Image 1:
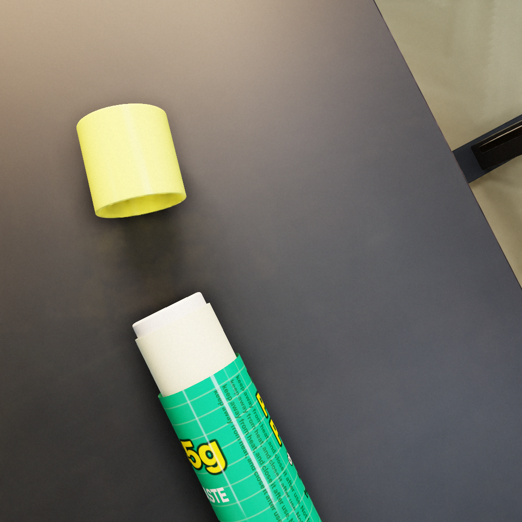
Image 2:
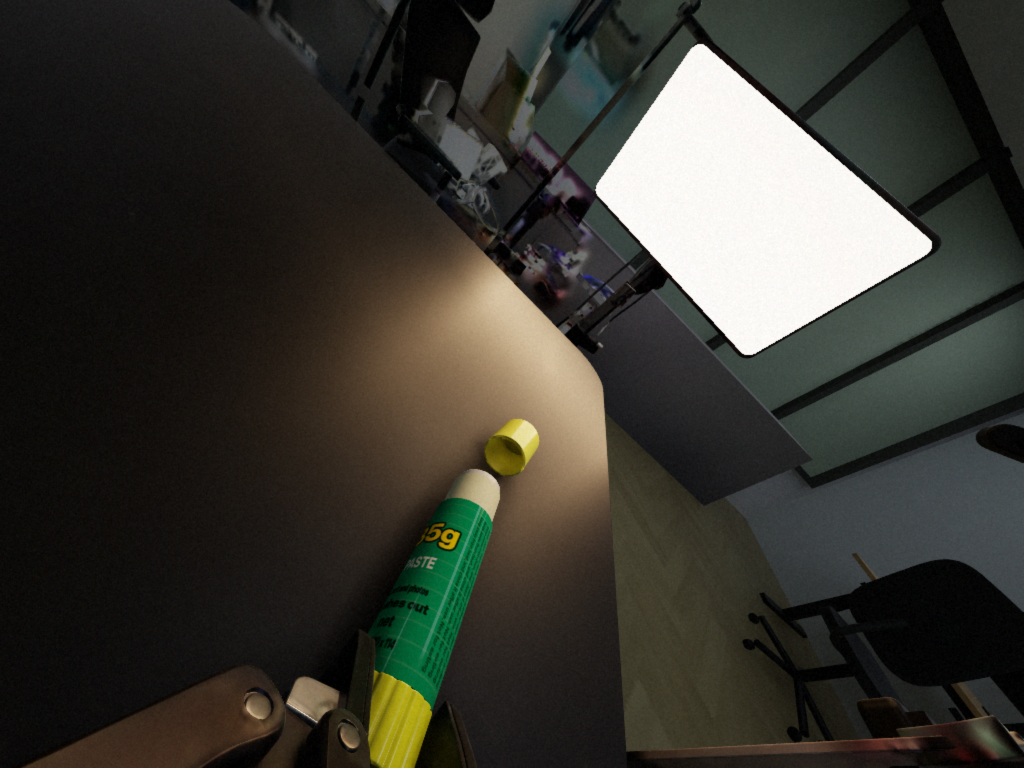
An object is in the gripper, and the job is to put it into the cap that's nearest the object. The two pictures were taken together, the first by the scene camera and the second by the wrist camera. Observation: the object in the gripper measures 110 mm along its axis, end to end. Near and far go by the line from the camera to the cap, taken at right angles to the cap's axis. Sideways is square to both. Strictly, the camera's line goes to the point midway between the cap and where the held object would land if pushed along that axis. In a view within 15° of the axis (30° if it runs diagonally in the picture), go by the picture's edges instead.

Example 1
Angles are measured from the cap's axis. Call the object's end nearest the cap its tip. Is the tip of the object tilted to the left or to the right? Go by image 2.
The tip is tilted to the left.
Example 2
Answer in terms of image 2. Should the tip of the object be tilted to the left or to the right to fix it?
The tip should be tilted to the right.
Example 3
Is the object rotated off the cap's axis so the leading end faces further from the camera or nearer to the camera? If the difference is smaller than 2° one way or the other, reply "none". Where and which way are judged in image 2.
none
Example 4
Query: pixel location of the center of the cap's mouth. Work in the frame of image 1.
[142, 206]
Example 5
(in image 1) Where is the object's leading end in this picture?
[166, 307]
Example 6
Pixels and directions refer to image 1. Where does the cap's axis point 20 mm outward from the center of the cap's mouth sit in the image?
[155, 264]
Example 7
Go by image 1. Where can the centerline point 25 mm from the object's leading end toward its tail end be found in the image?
[199, 375]
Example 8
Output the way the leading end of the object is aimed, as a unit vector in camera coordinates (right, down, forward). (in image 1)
[-0.44, -0.90, 0.01]
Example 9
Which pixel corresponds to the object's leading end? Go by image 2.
[479, 485]
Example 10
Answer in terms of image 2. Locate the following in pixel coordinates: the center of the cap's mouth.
[504, 456]
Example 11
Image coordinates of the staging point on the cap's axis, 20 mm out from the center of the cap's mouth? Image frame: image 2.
[490, 471]
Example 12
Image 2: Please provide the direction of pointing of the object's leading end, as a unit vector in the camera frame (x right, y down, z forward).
[0.22, -0.43, 0.88]
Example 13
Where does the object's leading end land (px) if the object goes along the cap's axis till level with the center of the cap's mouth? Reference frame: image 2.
[504, 456]
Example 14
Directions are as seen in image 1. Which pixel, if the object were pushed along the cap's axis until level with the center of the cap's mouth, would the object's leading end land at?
[142, 206]
